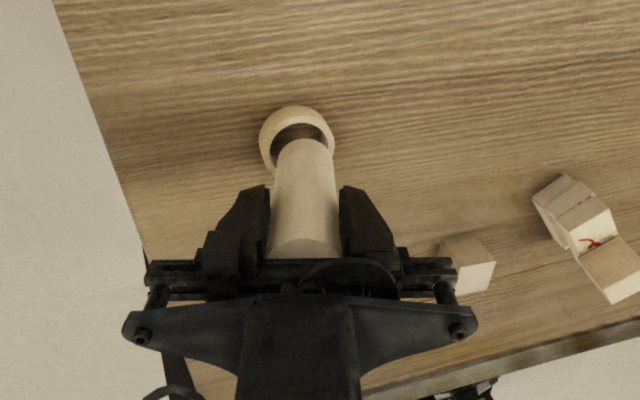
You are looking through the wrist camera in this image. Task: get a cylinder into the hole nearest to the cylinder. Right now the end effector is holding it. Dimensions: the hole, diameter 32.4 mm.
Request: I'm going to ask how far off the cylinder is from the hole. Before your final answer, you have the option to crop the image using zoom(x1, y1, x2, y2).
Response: zoom(240, 60, 490, 310)
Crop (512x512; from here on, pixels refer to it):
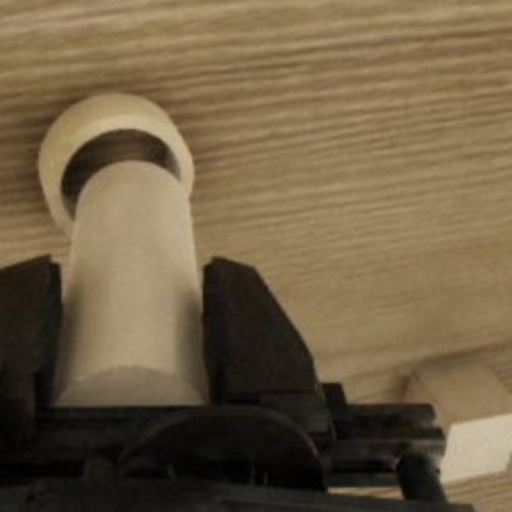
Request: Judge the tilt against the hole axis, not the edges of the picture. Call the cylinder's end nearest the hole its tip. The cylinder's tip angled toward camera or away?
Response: away
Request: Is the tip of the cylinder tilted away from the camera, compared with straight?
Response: Yes
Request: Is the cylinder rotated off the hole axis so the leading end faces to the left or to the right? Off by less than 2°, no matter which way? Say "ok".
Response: right
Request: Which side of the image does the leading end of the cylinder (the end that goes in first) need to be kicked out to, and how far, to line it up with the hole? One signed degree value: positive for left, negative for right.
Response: 10°
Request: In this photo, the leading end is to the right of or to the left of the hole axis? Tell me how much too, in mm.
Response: left, 0.1 mm
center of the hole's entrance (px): [121, 185]
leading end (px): [133, 213]
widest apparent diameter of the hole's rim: 122 px
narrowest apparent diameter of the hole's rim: 104 px
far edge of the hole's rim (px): [142, 231]
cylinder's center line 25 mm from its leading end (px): [132, 258]
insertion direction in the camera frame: [-0.25, -0.56, 0.79]
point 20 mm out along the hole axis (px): [138, 223]
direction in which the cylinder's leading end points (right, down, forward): [-0.02, -0.49, 0.87]
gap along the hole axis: 15.2 mm
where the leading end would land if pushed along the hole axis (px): [121, 184]
